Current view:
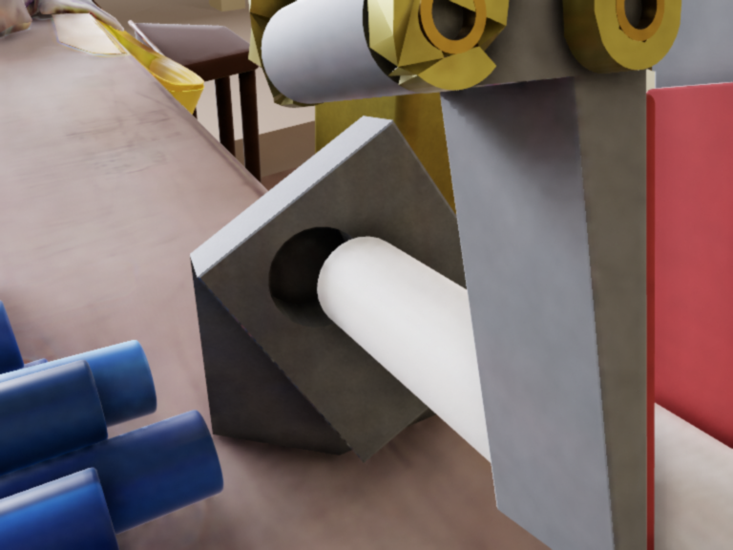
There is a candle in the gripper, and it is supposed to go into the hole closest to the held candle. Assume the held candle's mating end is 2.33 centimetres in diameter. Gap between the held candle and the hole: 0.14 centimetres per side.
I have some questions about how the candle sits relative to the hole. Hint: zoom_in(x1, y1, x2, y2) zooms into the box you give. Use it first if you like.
zoom_in(220, 100, 550, 430)
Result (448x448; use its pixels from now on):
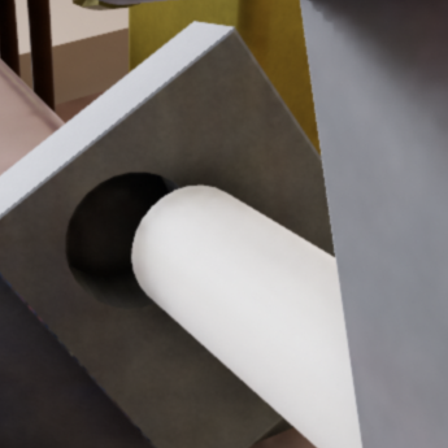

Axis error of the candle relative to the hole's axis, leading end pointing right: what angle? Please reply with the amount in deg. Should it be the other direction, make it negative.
-10

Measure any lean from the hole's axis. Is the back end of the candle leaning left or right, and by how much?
Right, 10°

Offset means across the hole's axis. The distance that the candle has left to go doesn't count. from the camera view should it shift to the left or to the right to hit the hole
to the left

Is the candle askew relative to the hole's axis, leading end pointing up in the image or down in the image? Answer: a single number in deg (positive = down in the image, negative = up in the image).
-6

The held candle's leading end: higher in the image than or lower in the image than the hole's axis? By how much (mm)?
higher, 0.2 mm

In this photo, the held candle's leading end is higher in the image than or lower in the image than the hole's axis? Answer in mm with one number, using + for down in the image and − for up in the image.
-0.2
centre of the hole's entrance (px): [135, 241]
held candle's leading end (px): [187, 244]
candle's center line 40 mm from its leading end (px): [313, 338]
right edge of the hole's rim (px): [202, 235]
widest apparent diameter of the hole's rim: 142 px
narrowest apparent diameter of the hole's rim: 131 px
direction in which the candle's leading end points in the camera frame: [-0.47, -0.34, 0.81]
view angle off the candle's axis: 35°
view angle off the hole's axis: 21°
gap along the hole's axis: 5.5 mm
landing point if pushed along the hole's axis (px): [179, 237]
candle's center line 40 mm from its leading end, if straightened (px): [270, 317]
